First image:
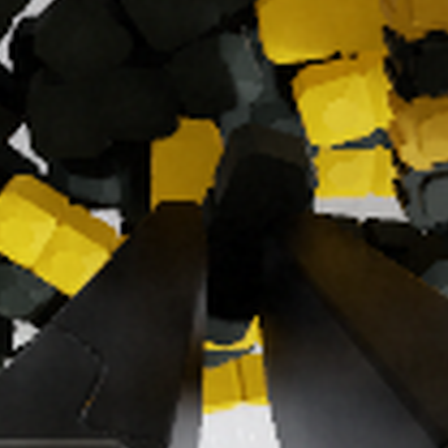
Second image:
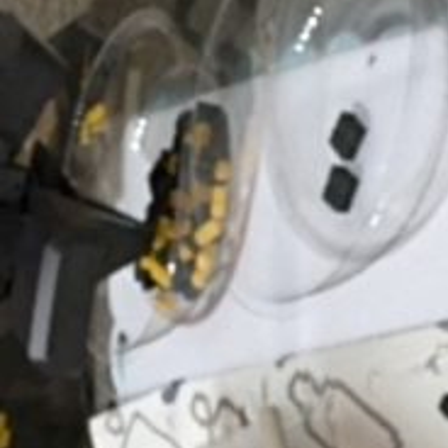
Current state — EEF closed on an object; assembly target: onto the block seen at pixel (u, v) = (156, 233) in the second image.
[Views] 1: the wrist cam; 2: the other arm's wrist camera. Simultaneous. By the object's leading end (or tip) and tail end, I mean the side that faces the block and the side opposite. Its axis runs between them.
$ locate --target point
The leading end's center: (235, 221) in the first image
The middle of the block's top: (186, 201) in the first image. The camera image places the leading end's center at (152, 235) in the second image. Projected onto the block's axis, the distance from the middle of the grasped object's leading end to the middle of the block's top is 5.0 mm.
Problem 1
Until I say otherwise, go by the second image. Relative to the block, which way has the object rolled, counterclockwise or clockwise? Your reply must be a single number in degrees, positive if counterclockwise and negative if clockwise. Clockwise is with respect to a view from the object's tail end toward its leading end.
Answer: -17.3
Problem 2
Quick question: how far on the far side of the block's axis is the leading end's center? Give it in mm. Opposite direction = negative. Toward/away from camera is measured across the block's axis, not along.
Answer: -4.7
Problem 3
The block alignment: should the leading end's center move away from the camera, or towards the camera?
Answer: Away
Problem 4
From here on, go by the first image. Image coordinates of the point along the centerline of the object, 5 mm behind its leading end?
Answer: (239, 246)
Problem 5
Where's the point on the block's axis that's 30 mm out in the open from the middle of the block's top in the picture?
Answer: (205, 374)
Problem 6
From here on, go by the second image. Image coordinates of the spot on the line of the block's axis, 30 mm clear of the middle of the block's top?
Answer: (110, 230)
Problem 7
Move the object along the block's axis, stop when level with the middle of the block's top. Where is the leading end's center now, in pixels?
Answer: (160, 236)
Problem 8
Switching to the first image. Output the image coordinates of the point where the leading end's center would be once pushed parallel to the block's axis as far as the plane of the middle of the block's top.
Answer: (230, 197)
